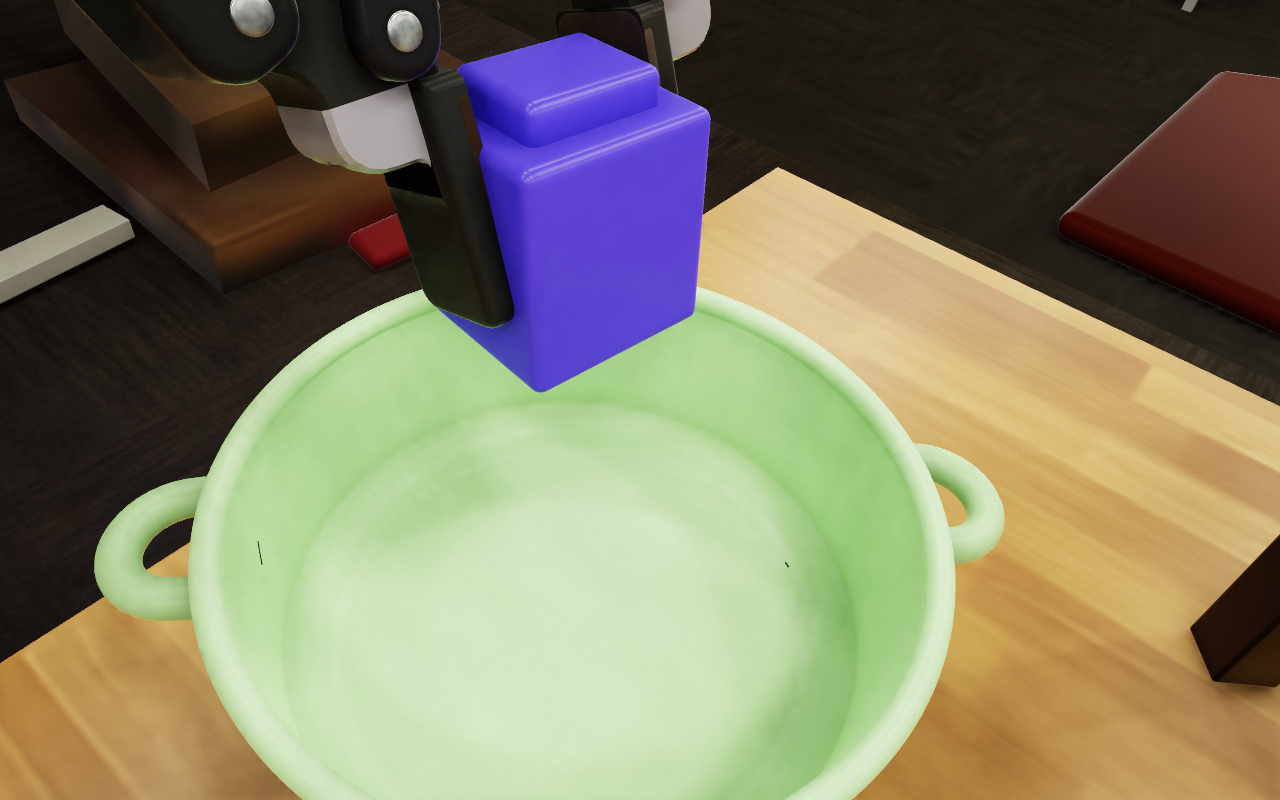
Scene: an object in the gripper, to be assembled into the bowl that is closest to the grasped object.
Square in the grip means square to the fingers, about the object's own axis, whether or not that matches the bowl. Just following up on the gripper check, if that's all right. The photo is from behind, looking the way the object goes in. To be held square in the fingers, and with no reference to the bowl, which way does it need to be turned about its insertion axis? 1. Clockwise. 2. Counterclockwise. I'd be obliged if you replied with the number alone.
2
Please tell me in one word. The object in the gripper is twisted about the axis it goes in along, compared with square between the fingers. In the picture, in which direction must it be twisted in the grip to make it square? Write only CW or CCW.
CCW
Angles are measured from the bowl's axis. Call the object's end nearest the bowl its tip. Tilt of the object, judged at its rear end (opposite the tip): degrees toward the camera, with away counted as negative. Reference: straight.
-3°
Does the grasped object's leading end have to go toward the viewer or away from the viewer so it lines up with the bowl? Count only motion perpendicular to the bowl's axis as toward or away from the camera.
Toward
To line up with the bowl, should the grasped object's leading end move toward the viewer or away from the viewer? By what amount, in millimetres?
Toward, 4 mm
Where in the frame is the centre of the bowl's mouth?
(587, 486)
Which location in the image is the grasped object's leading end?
(566, 314)
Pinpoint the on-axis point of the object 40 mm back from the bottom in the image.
(558, 100)
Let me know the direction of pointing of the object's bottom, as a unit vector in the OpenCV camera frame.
[-0.03, 0.75, 0.66]
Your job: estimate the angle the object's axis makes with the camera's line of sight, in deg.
54°
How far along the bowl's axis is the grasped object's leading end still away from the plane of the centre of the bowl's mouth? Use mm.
43 mm
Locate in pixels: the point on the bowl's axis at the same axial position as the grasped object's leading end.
(600, 331)
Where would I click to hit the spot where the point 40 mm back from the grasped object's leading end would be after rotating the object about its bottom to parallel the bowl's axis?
(576, 107)
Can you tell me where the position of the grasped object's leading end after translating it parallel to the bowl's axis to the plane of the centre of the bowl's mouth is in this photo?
(558, 469)
